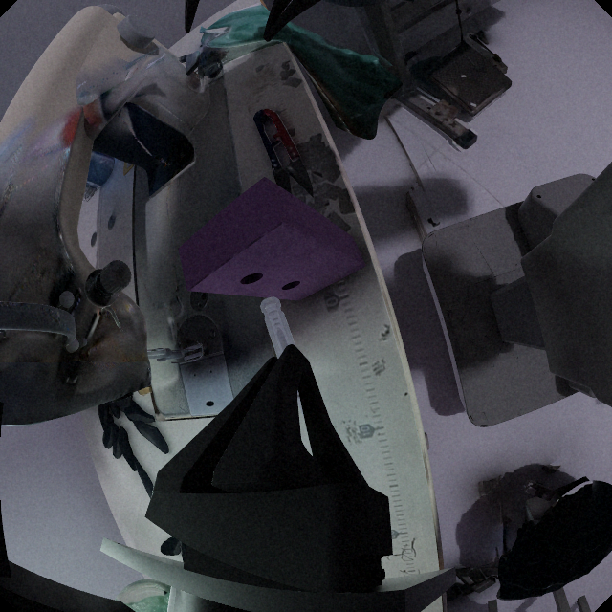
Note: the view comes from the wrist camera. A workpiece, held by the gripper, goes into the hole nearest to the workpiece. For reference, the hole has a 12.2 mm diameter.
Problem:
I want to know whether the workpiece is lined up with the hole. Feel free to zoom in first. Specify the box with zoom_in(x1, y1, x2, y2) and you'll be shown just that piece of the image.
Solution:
zoom_in(220, 240, 350, 370)
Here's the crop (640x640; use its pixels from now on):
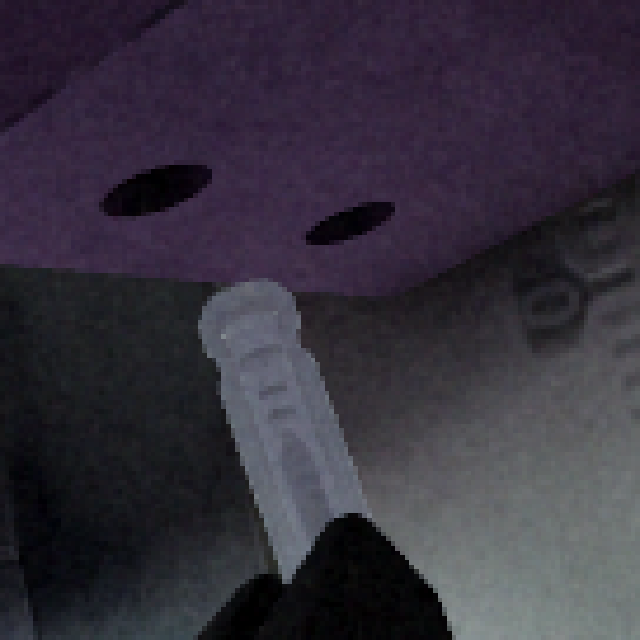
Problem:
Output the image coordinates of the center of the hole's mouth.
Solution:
(156, 191)
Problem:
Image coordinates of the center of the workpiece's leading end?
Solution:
(239, 294)
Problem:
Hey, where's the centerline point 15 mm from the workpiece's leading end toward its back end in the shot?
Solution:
(287, 434)
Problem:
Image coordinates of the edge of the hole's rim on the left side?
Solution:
(101, 210)
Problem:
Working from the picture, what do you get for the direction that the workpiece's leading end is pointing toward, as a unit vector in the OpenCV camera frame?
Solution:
[-0.34, -0.91, 0.22]
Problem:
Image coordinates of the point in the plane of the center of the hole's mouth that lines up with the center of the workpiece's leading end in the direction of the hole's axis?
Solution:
(197, 170)
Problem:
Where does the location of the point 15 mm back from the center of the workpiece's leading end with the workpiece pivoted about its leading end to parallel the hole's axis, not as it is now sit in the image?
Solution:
(288, 433)
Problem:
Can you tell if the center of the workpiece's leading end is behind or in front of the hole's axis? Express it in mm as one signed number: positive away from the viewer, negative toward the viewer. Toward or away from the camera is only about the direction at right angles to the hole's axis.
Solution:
-2
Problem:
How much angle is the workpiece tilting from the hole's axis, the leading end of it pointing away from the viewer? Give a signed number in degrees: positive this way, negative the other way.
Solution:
+0.2
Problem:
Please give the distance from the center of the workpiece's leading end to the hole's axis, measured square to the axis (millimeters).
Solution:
5
